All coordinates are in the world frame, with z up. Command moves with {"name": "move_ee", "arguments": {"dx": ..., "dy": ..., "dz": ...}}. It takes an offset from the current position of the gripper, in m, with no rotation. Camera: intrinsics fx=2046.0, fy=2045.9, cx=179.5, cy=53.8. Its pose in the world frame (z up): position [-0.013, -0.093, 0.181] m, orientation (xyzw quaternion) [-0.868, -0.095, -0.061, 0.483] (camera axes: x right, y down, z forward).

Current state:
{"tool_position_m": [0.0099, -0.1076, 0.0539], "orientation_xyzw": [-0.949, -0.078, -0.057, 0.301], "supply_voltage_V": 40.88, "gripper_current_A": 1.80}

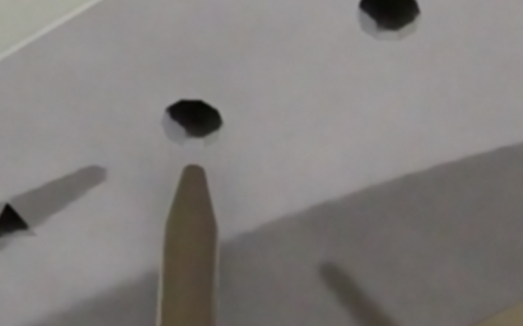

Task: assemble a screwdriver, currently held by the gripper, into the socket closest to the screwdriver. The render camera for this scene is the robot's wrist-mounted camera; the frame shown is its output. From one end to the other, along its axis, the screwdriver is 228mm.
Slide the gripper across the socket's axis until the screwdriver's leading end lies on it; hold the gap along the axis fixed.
{"name": "move_ee", "arguments": {"dx": -0.0005, "dy": 0.0000, "dz": -0.0002}}
